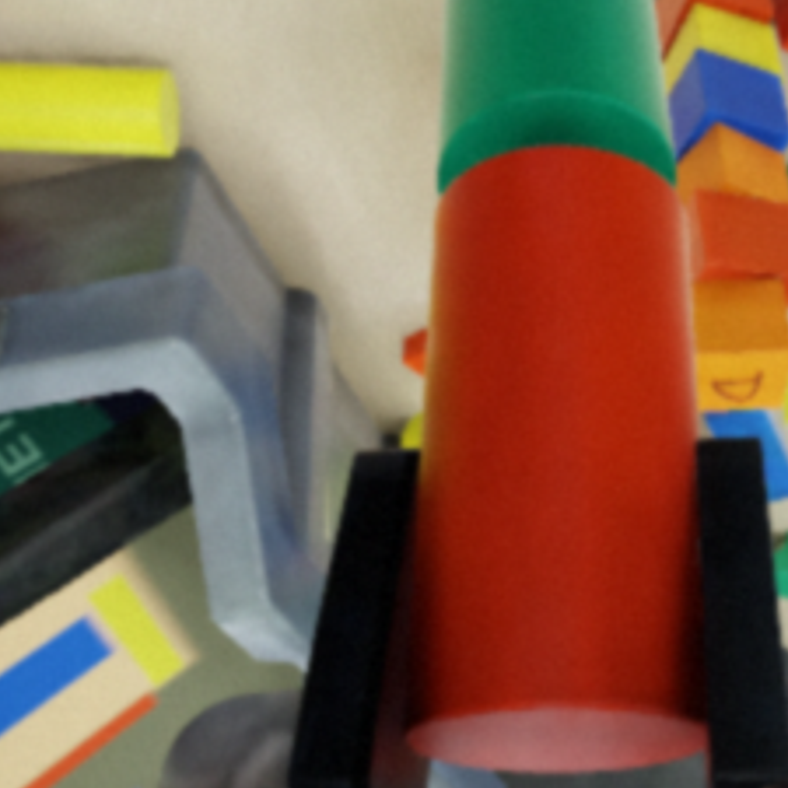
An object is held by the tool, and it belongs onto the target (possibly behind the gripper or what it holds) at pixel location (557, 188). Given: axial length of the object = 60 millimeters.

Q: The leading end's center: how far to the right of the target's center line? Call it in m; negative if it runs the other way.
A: 0.000
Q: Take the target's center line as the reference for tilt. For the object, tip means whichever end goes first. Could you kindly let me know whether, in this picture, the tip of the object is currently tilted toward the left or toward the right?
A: The tip is tilted toward the right.
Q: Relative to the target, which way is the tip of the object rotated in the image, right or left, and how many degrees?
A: Right, 3 degrees
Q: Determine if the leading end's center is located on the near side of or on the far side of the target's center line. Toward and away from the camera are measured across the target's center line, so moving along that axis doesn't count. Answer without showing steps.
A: near side
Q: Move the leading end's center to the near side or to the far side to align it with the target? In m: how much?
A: 0.002 m to the far side
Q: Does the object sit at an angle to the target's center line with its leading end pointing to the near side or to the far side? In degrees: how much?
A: 8° to the near side
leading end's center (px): (561, 225)
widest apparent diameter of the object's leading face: 252 px
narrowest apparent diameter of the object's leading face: 150 px
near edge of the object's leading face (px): (556, 142)
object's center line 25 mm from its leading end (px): (561, 415)
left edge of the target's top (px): (436, 194)
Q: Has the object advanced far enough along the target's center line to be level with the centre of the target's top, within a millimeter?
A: no
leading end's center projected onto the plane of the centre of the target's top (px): (558, 177)
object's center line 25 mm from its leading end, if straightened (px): (570, 396)
